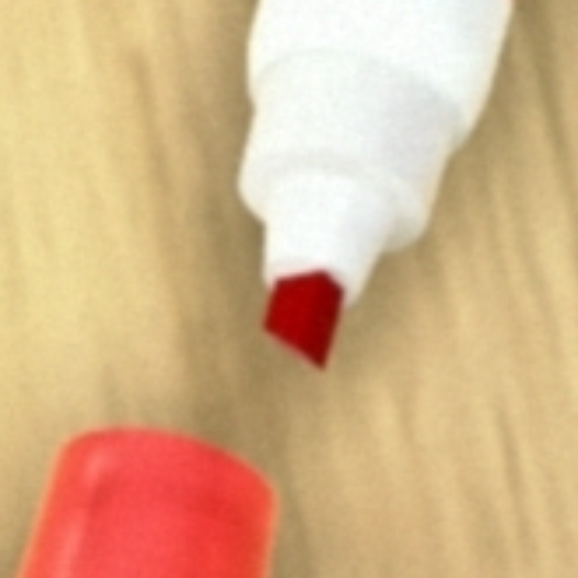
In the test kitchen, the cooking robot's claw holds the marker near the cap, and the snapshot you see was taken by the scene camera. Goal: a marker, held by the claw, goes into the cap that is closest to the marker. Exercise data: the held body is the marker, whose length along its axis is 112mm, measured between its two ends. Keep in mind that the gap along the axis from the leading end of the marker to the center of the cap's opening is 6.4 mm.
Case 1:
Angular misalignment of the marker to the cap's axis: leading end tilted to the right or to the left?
left
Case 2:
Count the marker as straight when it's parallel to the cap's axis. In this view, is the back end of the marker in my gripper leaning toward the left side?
No
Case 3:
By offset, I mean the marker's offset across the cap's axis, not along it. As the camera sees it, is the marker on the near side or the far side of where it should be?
the near side
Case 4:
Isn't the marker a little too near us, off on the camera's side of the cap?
Yes
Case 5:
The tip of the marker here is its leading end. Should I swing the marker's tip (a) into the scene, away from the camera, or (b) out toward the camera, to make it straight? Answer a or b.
a
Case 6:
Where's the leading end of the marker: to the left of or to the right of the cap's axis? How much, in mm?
right, 6.7 mm
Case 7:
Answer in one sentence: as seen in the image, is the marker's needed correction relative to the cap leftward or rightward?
Its needed correction is leftward.
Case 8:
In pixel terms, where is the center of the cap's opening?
(167, 480)
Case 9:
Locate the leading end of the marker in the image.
(298, 364)
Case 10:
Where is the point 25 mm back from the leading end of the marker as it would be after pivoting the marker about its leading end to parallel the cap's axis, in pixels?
(371, 37)
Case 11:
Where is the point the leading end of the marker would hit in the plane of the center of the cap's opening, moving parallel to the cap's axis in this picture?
(279, 451)
